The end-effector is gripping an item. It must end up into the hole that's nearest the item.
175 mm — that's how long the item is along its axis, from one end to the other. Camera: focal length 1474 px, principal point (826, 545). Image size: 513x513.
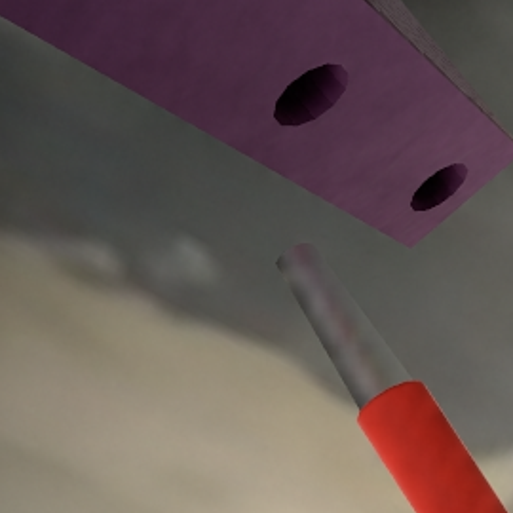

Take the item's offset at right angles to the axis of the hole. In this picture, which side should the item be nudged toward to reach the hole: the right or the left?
It should be nudged toward the right.
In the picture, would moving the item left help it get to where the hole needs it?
No
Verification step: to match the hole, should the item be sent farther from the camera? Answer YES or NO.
YES
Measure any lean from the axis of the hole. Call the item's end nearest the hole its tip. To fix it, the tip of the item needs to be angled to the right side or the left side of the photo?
It needs to be angled to the left side.
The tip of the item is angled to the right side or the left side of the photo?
It is angled to the right side.
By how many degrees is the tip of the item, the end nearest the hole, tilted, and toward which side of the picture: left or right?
6° to the right
